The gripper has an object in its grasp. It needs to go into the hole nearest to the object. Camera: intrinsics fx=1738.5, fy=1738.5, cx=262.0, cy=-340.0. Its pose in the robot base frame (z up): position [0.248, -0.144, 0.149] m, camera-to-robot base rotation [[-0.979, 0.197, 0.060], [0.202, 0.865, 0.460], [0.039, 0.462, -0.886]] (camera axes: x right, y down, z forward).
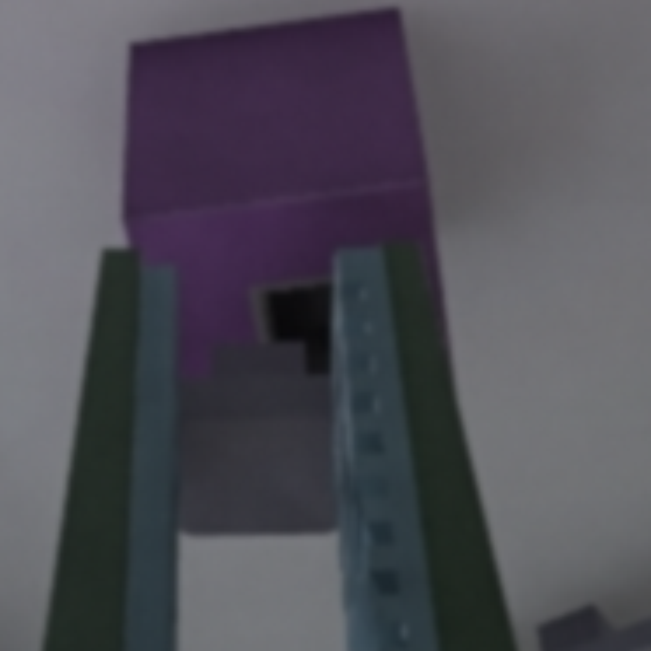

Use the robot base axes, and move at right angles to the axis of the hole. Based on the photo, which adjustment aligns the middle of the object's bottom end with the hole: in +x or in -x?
-x

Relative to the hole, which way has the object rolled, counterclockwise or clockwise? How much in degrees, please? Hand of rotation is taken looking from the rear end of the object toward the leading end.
Clockwise, 9 degrees

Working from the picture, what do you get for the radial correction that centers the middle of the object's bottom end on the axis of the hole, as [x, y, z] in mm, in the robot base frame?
[-7.4, 4.2, 0.0]

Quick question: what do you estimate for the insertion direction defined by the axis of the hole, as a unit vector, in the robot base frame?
[0.00, 0.00, -1.00]

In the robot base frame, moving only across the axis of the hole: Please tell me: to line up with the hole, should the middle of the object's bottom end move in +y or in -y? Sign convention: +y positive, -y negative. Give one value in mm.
+4.2

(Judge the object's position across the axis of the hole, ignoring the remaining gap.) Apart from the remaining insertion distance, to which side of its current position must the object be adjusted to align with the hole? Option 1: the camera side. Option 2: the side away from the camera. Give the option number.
2

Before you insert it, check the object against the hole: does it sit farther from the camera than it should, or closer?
Closer

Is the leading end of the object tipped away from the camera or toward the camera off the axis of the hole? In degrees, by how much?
Away, 2 degrees

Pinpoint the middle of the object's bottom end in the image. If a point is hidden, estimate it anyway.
(256,376)

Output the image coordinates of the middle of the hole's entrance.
(335,331)

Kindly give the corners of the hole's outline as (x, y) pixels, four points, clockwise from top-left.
(258,292), (395,274), (409,369), (277,386)

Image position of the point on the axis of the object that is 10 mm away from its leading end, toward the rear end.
(260,465)

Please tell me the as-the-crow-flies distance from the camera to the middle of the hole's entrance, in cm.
18.6 cm

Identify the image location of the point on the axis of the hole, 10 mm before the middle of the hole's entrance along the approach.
(343,416)

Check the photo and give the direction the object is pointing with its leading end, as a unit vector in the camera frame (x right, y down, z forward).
[-0.03, -0.44, 0.90]

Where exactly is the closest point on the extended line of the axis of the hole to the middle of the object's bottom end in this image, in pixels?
(341,392)

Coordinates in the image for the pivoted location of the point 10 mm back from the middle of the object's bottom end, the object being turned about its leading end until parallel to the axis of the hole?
(260,467)

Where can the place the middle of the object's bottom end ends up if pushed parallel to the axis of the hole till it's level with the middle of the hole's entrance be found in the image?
(254,315)
